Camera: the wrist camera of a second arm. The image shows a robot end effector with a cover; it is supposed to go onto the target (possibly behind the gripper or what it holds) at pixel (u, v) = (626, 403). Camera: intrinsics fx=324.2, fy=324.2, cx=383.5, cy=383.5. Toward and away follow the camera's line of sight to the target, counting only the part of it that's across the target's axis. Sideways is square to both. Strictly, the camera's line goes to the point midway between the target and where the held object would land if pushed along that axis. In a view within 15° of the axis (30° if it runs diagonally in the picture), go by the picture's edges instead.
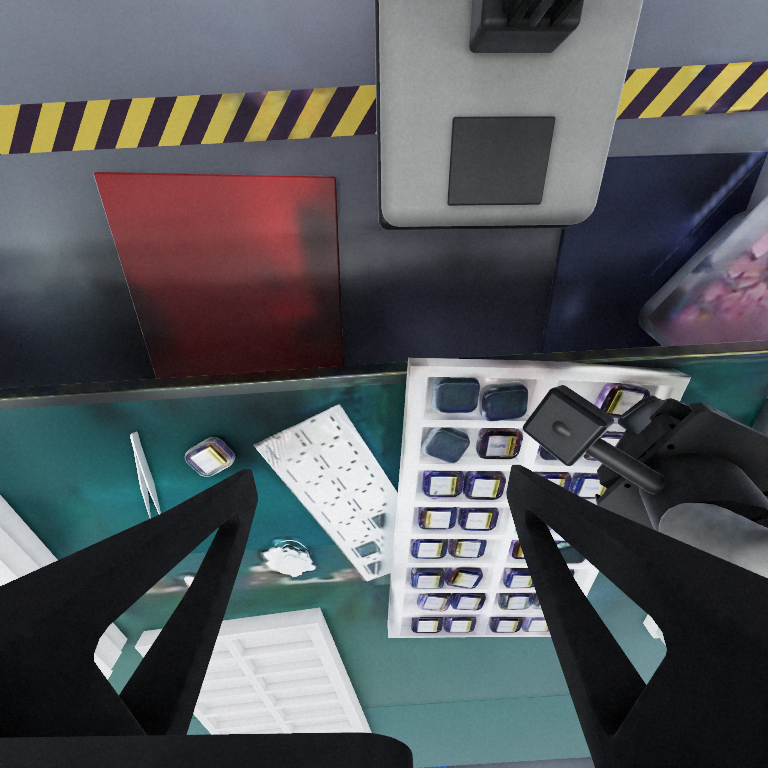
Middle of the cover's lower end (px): (643, 415)
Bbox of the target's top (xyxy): [606, 389, 645, 416]
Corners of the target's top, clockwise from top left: (618, 389), (645, 394), (632, 416), (606, 413)
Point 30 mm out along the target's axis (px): (648, 418)
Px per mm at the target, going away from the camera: 0.8
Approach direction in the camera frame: [-0.03, -0.42, 0.91]
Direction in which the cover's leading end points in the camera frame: [-0.14, -0.57, 0.81]
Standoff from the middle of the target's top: 26.8 mm
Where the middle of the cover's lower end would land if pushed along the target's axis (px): (623, 402)
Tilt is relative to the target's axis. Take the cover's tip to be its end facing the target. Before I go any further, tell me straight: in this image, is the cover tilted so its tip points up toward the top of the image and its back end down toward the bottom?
Yes
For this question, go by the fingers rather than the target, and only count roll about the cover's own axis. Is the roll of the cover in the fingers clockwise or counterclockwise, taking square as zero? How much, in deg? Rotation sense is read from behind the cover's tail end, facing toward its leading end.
Clockwise, 16°
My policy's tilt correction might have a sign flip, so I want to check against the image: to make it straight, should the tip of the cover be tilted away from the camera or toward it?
The tip should be tilted away from the camera.
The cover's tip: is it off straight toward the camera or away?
Toward, by 11°.
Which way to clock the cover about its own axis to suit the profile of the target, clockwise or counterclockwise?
Counterclockwise
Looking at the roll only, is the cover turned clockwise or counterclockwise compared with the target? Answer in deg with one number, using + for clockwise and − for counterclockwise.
24
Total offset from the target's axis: 3.4 mm
